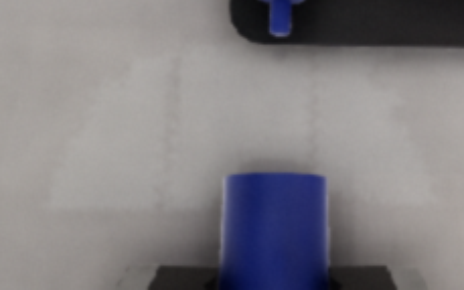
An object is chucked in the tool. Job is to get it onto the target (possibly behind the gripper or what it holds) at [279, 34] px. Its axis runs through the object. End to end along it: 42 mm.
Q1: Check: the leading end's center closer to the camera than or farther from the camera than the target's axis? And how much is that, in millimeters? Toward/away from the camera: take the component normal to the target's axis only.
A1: Closer, 2.0 mm

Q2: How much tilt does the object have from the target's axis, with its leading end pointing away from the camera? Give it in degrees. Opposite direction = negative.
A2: 8.9

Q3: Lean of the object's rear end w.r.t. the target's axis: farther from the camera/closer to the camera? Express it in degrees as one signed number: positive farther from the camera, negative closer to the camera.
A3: -8.9

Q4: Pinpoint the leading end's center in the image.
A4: (275, 178)

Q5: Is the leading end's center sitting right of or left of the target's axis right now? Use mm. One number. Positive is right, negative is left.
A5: -0.1

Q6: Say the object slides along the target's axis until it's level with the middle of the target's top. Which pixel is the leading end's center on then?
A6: (279, 32)
